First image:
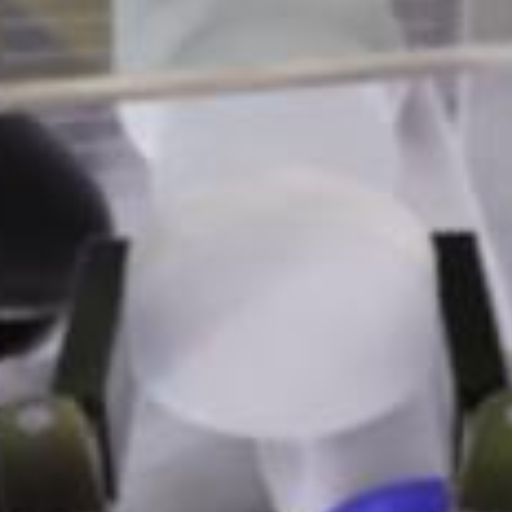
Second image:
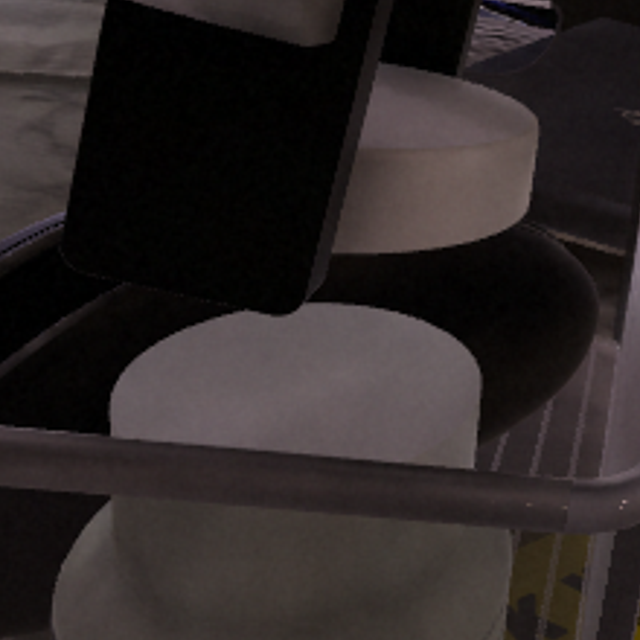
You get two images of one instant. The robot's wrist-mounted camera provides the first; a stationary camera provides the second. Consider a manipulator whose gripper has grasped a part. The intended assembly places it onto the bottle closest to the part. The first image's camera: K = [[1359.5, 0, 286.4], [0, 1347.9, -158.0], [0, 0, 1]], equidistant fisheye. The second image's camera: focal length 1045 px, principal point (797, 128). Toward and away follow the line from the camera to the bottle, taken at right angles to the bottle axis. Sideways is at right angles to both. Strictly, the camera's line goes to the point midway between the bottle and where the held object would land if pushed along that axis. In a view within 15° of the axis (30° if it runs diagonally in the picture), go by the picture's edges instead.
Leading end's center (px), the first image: (281, 286)
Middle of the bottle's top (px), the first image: (276, 177)
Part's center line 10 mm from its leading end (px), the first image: (282, 334)
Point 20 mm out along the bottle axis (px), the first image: (290, 260)
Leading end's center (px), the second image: (325, 183)
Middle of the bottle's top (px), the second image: (308, 380)
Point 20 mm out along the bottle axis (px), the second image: (318, 230)
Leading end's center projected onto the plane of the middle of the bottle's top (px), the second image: (312, 371)
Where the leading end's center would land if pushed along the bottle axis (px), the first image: (264, 179)

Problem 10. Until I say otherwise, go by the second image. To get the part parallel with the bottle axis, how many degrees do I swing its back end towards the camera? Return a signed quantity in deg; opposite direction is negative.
+5

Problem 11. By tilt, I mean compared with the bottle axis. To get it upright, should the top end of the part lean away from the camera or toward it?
toward

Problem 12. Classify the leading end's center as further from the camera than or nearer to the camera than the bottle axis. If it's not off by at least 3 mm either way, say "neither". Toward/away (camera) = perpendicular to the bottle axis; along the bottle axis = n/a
neither

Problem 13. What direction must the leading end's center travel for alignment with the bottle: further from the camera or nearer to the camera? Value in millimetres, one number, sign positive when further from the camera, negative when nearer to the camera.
-1.9

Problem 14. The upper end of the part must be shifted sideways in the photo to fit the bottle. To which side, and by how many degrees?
Left, 2°

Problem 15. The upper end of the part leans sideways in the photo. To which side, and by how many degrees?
Right, 2°
